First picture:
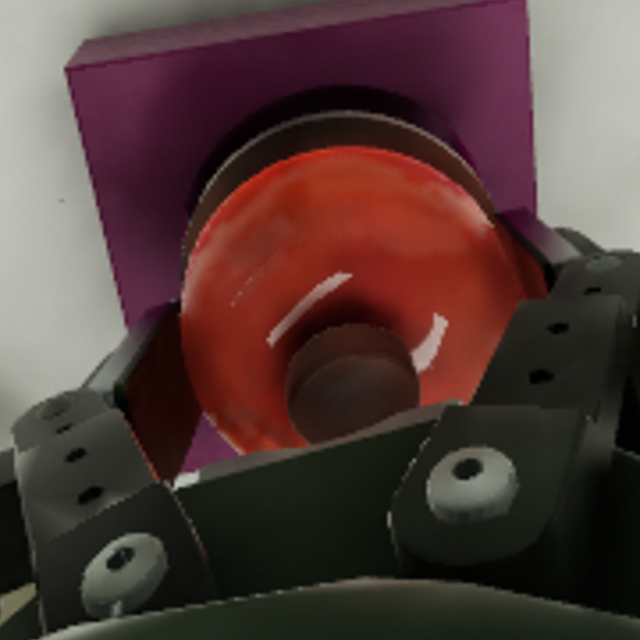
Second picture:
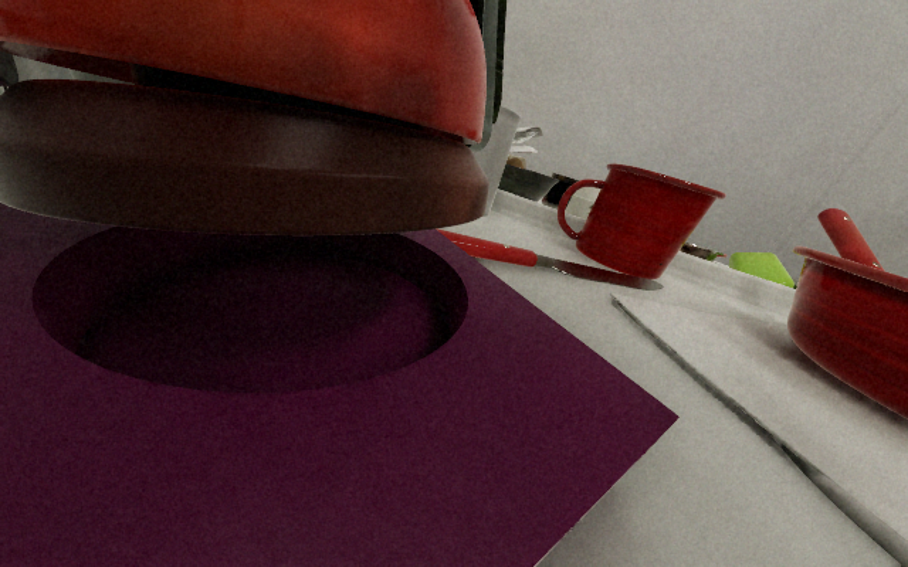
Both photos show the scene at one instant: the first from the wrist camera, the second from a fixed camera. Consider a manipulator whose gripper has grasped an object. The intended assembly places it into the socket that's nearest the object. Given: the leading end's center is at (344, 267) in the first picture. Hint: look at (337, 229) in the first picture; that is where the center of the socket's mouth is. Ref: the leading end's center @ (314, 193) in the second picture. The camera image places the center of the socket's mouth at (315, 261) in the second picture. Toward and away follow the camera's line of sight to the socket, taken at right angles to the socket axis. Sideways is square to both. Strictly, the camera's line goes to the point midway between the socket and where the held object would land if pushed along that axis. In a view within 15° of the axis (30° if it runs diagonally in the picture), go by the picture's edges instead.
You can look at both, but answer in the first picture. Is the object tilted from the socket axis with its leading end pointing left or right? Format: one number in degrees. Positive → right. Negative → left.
5
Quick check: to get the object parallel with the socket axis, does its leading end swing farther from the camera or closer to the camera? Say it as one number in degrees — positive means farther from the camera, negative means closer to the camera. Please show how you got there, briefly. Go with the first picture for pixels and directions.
Leading end at (344, 267)
30 mm back along its center line: (351, 341)
If it were straight, that would be at (371, 360)
The difference has a component of 22.1 px closer to the camera
At about 4.56 px/mm, that's 22.1 / 4.56 = 4.8 mm
Its rear end leans asin(4.8 / 30) = 9° that way, so its leading end points farther from the camera
So: -9
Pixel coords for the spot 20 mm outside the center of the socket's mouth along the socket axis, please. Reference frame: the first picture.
(352, 276)
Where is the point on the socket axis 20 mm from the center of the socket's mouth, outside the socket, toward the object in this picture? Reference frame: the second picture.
(320, 174)
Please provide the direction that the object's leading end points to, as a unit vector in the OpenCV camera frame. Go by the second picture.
[-0.10, 0.92, 0.39]
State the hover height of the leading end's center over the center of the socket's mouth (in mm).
15.9 mm
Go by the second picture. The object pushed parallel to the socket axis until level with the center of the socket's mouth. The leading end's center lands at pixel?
(311, 261)
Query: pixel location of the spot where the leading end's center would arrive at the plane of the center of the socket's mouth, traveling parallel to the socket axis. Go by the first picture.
(333, 230)
